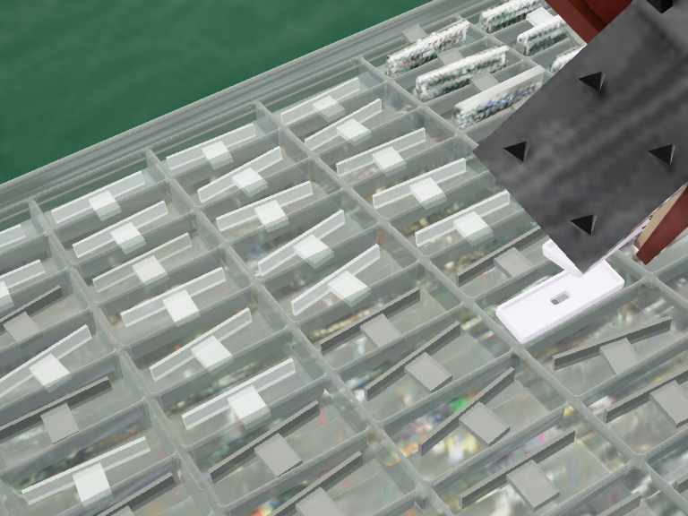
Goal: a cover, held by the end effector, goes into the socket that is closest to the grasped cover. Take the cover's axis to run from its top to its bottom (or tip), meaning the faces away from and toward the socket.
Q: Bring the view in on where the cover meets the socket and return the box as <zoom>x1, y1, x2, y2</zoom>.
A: <zoom>348, 170, 688, 510</zoom>
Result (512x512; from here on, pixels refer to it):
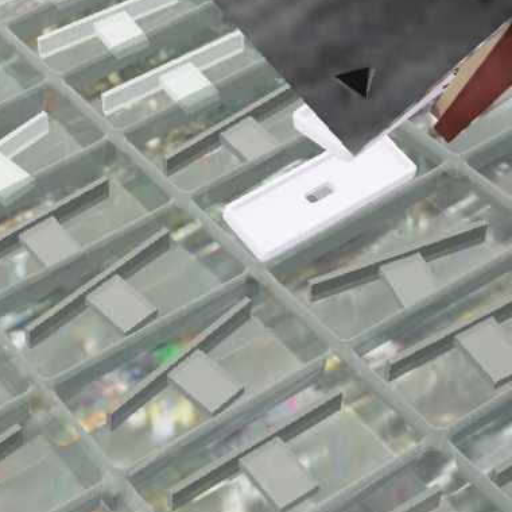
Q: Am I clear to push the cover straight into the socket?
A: Not yet. Tilt the cover's top 6 degrees further from the camera, pivoting on its bottom. Turn it 7 degrees clockwise, as seen from its top. Then push it straight in.
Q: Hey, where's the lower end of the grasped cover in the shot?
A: (401, 83)
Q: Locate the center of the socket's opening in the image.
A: (400, 249)
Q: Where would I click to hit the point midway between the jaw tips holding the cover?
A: (451, 42)
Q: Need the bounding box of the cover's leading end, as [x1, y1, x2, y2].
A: [291, 6, 510, 166]
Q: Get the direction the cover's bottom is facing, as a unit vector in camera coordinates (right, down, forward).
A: [0.19, 0.68, 0.71]
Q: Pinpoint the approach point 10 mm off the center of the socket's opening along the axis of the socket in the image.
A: (400, 206)
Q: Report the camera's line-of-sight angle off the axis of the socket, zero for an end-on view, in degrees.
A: 45 degrees
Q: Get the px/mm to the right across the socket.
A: 6.0
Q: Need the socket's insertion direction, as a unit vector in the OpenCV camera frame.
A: [0.16, 0.76, 0.63]
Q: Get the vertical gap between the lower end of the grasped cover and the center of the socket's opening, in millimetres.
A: 36.5 mm
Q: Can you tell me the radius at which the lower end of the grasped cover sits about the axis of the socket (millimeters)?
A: 0.5 mm
